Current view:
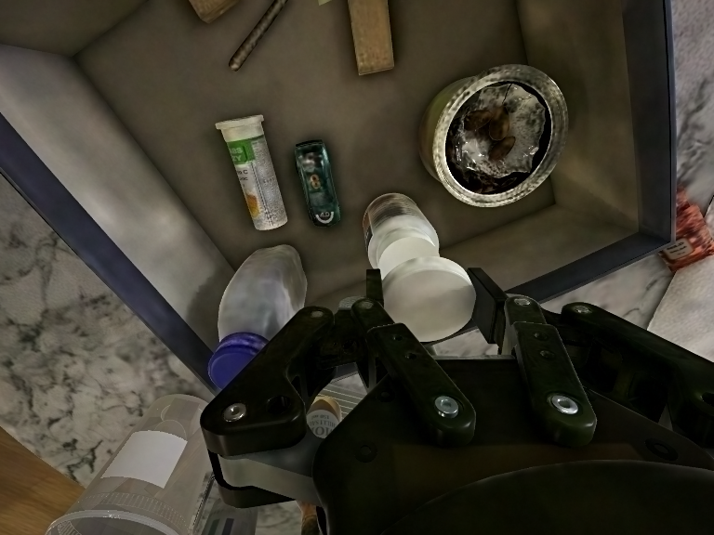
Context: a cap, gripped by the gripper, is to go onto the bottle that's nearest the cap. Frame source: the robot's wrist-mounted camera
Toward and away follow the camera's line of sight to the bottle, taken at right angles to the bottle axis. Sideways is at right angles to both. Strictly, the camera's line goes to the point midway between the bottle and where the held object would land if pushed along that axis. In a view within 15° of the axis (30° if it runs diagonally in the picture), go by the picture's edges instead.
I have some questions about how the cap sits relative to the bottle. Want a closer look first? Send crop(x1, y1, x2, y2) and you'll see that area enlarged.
crop(290, 150, 510, 370)
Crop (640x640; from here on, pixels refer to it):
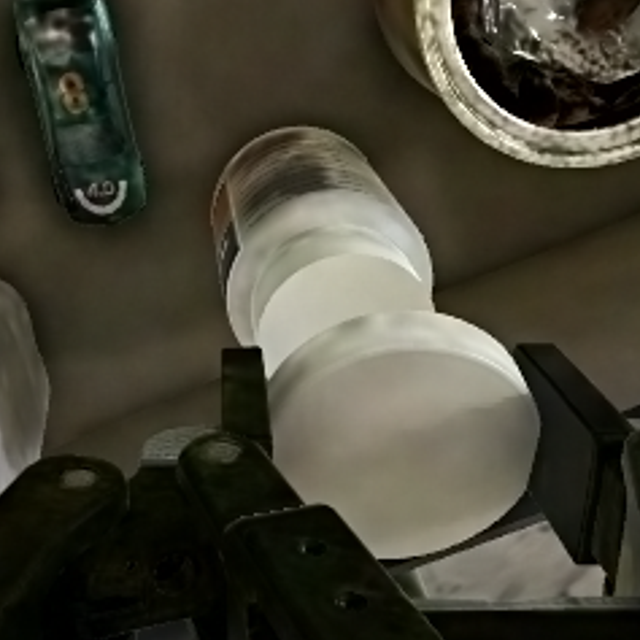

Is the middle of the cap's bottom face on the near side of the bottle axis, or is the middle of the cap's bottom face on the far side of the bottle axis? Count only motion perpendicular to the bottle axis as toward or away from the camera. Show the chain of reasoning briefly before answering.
Leading end at [388, 422], bottle at [346, 337]
Gap along the axis ≈ 50.8 mm
Pushed straight on, it lands at [339, 302]
Its miss has a component of 35.2 px to the near side
Scale that way ≈ 3.95 px/mm
Offset = 35.2 / 3.95 = 8.9 mm
So: Near side

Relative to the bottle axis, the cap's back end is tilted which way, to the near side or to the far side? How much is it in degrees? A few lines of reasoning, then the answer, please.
Leading end at [388, 422]
10 mm back along its center line: [398, 460]
If it were straight, that would be at [401, 454]
The difference has a component of 5.3 px to the far side
At about 4.97 px/mm, that's 5.3 / 4.97 = 1.1 mm
Its back end leans asin(1.1 / 10) = 6° that way, so its leading end points to the near side
So: Far side, 6 degrees

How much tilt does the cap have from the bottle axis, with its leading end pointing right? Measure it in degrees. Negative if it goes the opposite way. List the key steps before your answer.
Leading end at [388, 422]
10 mm back along its center line: [398, 460]
If it were straight, that would be at [401, 454]
The difference has a component of 4.3 px left
At about 6.13 px/mm, that's 4.3 / 6.13 = 0.7 mm
Its back end leans asin(0.7 / 10) = 4° that way, so its leading end points right
So: 4
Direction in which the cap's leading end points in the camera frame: [0.00, -0.56, 0.83]
